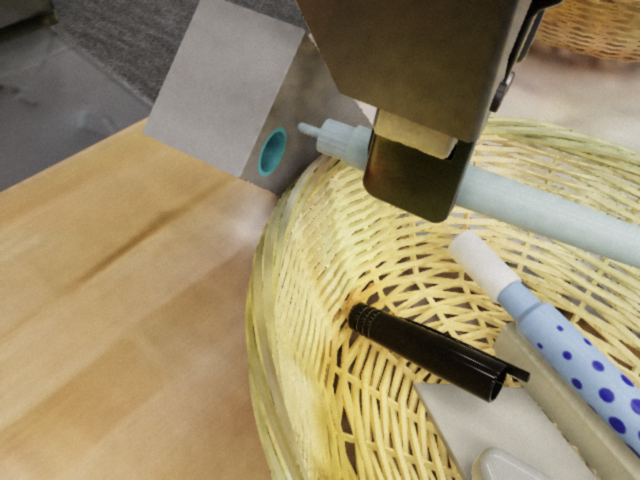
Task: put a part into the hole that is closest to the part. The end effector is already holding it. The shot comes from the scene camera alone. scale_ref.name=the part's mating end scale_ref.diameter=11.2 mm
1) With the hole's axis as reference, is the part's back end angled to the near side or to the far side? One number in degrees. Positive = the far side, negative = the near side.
2.4
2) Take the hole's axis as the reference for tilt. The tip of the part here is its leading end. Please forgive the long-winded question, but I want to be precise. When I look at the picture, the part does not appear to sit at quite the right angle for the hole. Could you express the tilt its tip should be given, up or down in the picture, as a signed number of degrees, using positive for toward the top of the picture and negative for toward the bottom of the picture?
+2.7°
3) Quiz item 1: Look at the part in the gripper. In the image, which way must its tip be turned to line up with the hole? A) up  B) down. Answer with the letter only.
A
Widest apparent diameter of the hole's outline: 43 px
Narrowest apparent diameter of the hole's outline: 18 px
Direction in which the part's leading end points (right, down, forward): [-0.90, -0.37, 0.25]
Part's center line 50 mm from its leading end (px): [472, 188]
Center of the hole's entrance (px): [272, 152]
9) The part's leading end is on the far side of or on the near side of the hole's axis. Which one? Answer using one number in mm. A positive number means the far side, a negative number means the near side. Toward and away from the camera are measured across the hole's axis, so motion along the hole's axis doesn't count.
-1.1
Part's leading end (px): [297, 125]
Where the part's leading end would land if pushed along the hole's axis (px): [284, 120]
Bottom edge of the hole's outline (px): [264, 172]
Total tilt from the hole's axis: 3.7 degrees
